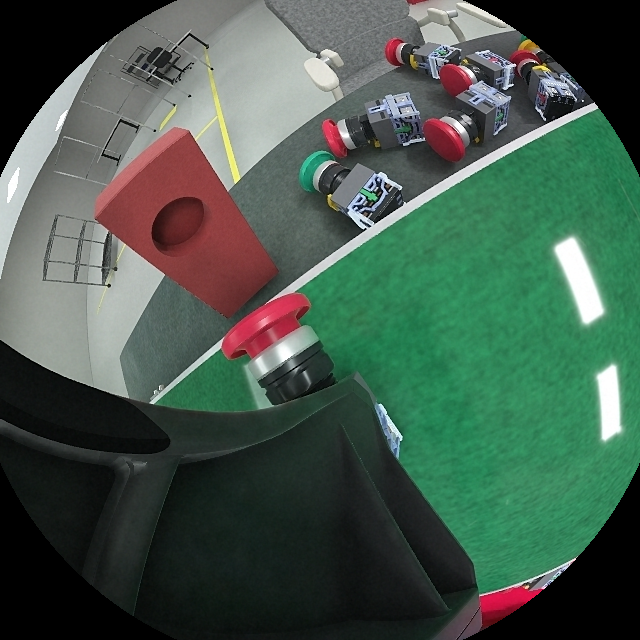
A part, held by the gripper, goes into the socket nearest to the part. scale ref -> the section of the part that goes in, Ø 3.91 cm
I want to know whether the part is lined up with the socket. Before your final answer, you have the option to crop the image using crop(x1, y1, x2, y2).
crop(80, 130, 430, 480)
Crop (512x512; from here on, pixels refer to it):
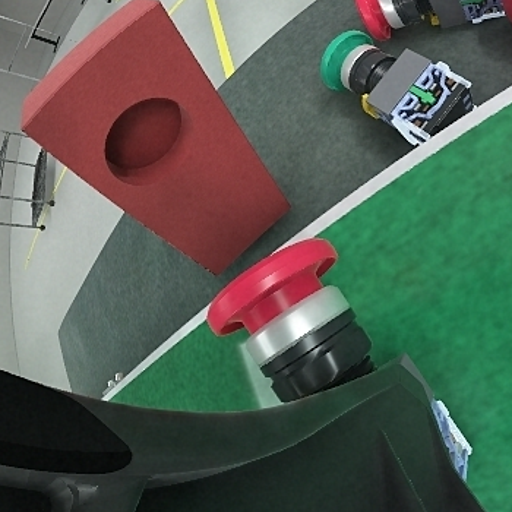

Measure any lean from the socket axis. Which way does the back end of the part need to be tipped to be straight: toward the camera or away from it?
The back end needs to be tipped toward the camera.

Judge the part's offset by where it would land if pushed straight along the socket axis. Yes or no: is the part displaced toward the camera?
No

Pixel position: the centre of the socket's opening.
(150, 143)

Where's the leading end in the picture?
(262, 272)

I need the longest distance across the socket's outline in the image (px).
97 px

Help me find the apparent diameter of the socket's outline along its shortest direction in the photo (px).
78 px

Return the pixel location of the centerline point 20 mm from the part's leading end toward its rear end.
(303, 335)

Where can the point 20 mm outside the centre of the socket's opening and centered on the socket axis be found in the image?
(165, 165)

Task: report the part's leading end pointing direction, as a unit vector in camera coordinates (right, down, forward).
[-0.56, -0.82, 0.07]

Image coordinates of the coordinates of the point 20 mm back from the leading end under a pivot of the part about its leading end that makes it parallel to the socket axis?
(308, 325)

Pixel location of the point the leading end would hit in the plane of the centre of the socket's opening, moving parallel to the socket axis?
(158, 141)
